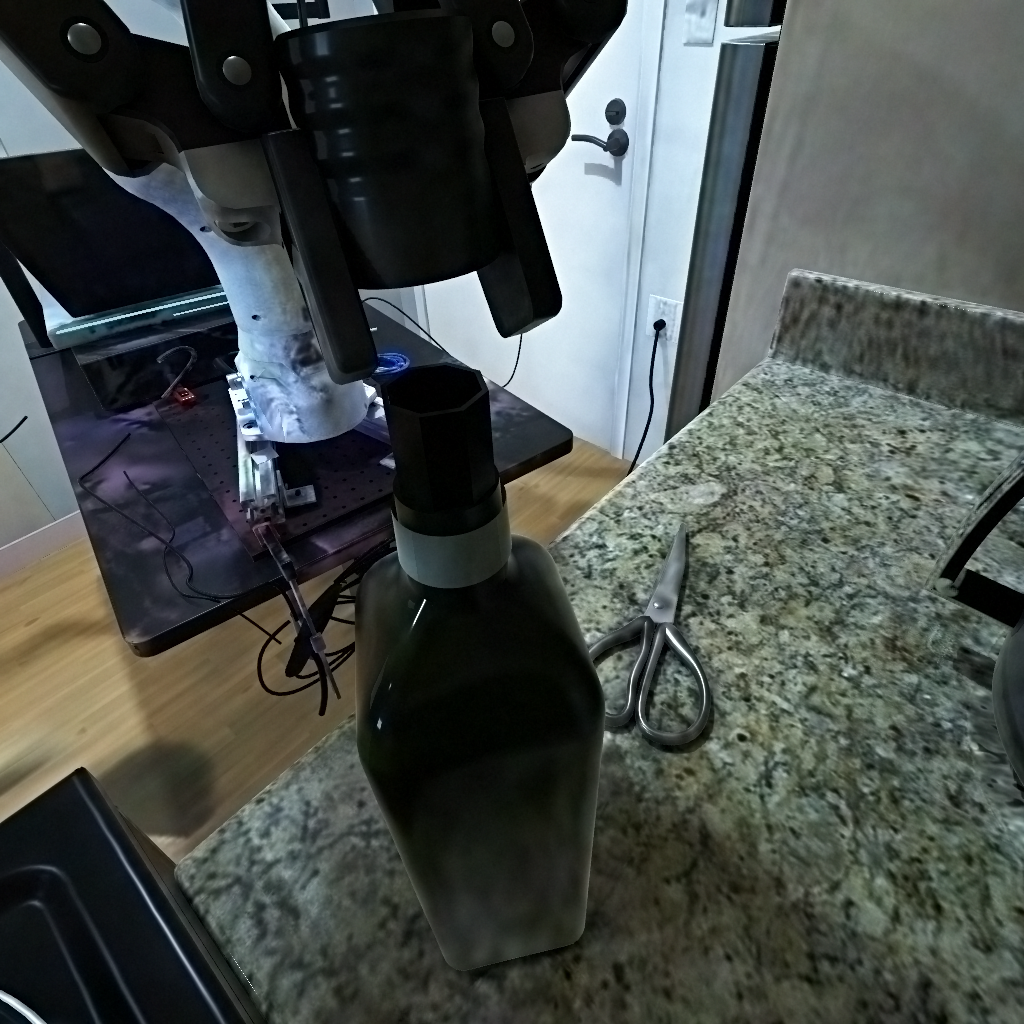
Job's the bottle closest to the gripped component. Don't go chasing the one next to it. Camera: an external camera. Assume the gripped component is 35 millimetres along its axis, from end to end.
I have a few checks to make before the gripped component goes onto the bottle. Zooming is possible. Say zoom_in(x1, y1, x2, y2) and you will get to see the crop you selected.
zoom_in(150, 0, 780, 630)
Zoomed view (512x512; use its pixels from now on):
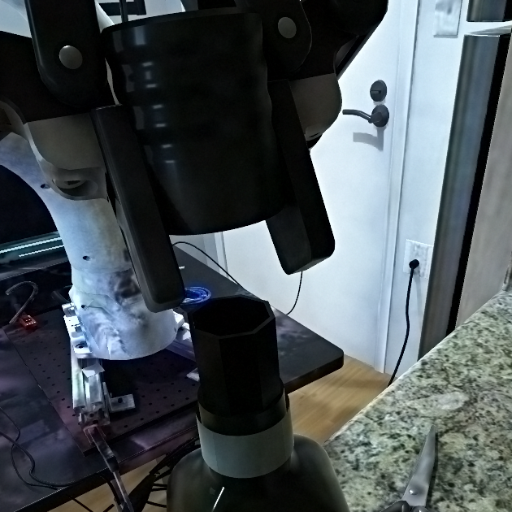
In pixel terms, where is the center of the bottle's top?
(230, 315)
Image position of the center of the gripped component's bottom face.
(217, 214)
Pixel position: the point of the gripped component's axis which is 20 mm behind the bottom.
(197, 114)
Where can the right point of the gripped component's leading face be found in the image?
(283, 203)
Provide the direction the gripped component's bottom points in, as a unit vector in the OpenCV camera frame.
[0.12, 0.81, 0.58]
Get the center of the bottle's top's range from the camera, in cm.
14.4 cm
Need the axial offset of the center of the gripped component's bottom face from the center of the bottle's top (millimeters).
30 mm
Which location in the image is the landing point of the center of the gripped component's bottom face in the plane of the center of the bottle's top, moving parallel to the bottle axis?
(233, 329)
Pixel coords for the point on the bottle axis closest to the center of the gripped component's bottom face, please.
(214, 204)
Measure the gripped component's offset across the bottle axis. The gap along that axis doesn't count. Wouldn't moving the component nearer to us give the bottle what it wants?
No
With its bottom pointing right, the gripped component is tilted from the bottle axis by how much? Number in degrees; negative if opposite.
+4
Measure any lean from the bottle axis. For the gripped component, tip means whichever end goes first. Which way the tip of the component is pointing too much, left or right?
It points too much to the right.
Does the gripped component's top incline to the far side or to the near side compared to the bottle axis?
Far side
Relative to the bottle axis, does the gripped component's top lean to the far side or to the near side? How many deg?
Far side, 5°
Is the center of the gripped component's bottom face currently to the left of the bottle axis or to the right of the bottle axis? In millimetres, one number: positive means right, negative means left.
0
